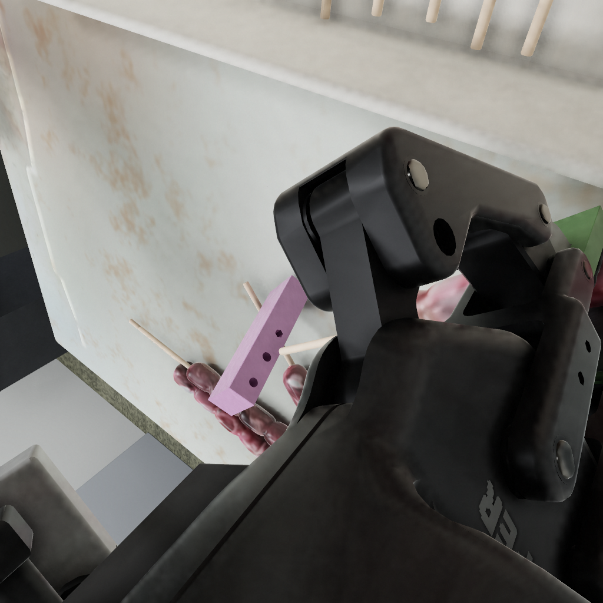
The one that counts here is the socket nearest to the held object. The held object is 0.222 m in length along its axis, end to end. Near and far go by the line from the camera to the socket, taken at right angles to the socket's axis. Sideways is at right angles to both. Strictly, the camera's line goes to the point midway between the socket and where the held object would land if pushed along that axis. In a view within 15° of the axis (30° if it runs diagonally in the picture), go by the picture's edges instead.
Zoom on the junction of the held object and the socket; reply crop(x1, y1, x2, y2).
crop(220, 300, 320, 400)
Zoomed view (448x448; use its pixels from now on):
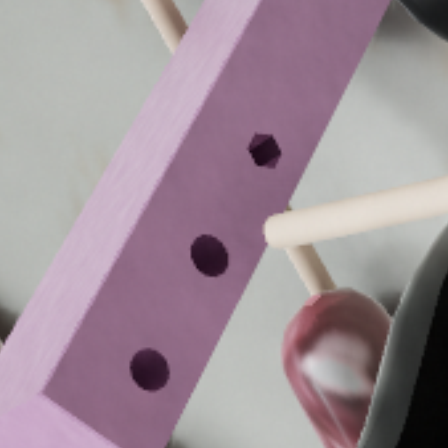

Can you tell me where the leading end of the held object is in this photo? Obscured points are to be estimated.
(274, 232)

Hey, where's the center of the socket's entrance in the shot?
(209, 255)

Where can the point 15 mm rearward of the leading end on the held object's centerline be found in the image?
(354, 212)

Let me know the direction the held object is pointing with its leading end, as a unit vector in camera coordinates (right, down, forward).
[-0.65, 0.23, 0.73]

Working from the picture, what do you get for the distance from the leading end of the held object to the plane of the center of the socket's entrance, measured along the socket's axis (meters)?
0.015 m

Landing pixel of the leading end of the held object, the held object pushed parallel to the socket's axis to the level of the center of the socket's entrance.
(213, 268)

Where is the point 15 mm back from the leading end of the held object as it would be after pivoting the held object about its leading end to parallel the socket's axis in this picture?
(341, 193)

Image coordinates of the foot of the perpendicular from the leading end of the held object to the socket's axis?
(271, 219)

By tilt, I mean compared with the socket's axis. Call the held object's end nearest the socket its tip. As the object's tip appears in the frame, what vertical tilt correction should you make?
Tip tilted down

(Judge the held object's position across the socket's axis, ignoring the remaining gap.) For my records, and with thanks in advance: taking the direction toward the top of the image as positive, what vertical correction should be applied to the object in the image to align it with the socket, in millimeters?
+2 mm

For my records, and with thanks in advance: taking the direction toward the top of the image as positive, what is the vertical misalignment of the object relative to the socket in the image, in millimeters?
-2 mm

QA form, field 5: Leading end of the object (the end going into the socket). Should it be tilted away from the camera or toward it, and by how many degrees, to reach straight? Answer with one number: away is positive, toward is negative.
2°

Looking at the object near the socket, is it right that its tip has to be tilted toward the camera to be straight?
No
